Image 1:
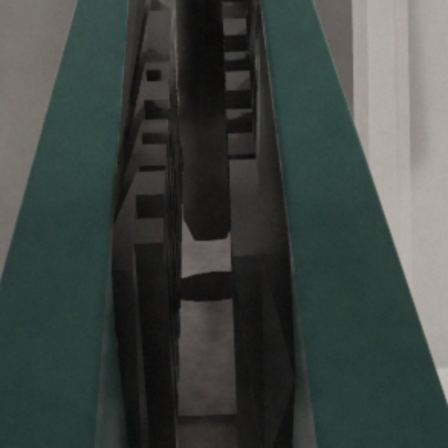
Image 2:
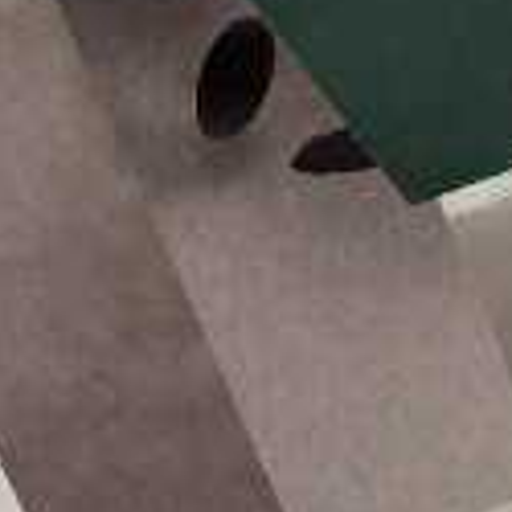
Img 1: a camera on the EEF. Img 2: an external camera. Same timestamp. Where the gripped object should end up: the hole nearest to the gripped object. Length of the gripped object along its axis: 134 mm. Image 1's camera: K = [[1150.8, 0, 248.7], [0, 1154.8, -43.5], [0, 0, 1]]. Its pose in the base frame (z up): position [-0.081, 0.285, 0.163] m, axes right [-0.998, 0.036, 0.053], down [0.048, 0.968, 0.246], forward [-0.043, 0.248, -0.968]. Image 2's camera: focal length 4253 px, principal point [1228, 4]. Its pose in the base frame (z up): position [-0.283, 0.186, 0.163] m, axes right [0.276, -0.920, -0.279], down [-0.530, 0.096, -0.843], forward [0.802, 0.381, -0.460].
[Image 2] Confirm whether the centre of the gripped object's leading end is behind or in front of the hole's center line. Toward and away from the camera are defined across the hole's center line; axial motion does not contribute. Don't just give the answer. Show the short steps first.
Image 2: leading end at [303, 153], hole at [235, 77]
Image 1: leading end at [210, 238], hole at [214, 286]
Let g be the gap along the axis, d the offset away from image 2's camera, and s the offset downward in image 2
s ≈ 5.4 mm
In image 2 it looks 3.8 mm out along the axis: 0.81 g + 0.58 d - 0.01 s = 3.8
In image 1 it looks -0.2 mm across the axis (right is positive): -0.86 d + 0.5 s = -0.2
Solving: g = 2.3 mm, d = 3.4 mm
=> Behind
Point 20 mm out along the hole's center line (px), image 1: [206, 115]
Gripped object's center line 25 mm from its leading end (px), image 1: [200, 32]
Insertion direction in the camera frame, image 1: [0.04, 0.97, 0.25]
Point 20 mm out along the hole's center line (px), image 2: [497, 49]
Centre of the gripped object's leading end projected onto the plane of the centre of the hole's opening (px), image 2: [273, 156]
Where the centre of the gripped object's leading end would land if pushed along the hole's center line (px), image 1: [211, 257]
